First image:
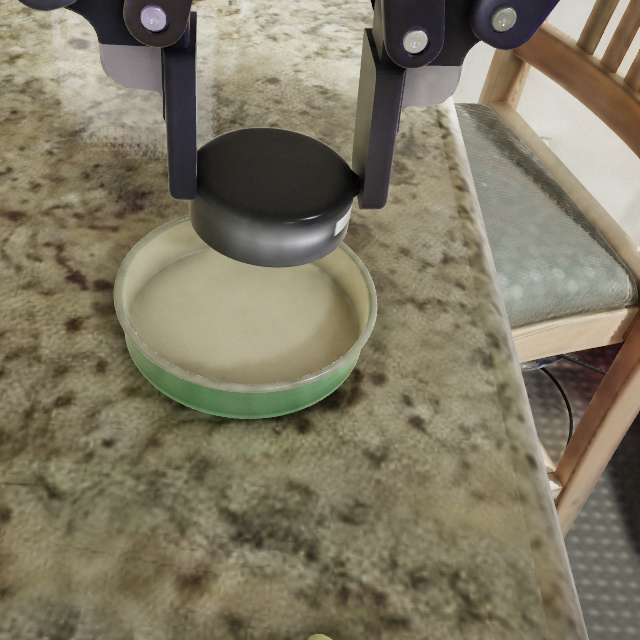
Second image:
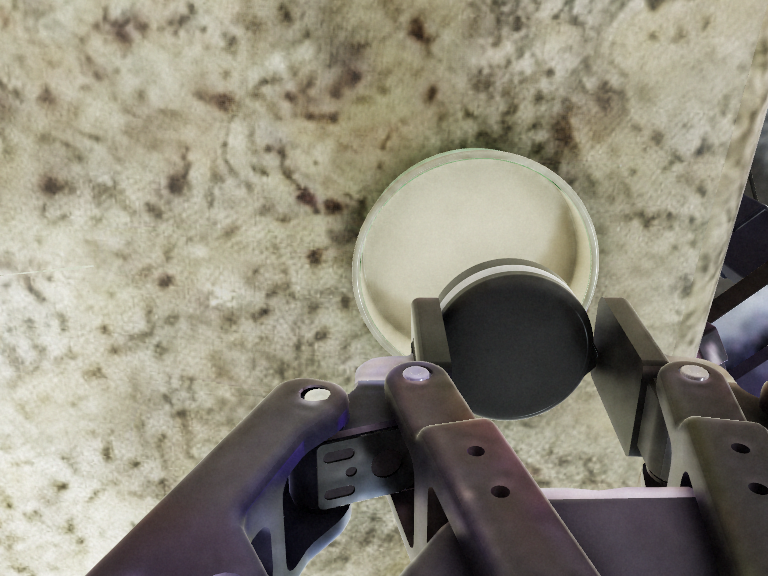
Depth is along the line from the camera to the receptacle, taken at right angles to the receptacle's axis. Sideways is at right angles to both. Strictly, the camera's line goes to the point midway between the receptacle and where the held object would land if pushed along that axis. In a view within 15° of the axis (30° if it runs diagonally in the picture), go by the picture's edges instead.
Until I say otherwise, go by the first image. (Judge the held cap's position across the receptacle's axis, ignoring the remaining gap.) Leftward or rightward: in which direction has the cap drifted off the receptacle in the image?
Rightward

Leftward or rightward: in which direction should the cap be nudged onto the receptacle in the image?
Leftward

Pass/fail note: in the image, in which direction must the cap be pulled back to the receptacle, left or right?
Left

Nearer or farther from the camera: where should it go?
farther

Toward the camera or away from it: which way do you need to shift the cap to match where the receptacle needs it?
Away
